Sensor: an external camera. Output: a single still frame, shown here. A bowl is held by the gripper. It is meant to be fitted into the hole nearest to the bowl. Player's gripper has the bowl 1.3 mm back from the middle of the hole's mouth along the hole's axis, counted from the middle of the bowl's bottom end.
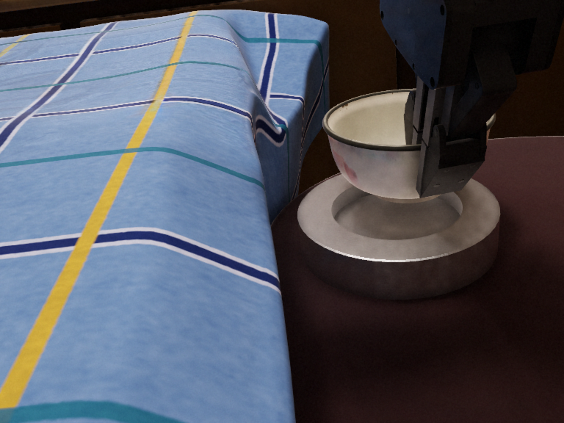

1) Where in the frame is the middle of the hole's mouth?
(395, 205)
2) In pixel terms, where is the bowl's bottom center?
(407, 185)
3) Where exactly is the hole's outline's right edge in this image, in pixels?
(462, 204)
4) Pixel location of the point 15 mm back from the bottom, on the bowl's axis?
(407, 165)
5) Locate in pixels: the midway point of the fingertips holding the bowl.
(435, 180)
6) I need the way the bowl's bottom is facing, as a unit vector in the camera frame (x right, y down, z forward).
[0.11, 0.88, 0.46]
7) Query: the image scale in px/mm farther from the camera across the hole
0.7
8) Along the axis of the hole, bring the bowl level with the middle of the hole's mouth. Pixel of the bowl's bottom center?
(407, 187)
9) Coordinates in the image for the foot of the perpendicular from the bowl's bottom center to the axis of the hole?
(395, 204)
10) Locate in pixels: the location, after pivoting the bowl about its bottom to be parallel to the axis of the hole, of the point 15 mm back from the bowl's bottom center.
(407, 165)
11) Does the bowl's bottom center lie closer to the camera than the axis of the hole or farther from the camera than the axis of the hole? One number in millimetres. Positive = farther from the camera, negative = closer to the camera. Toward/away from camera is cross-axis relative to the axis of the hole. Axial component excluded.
25.7
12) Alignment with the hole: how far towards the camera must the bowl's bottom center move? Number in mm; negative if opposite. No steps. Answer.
25.7
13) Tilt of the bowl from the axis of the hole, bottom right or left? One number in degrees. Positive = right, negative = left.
0
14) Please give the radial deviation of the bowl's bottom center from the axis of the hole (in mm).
26.9
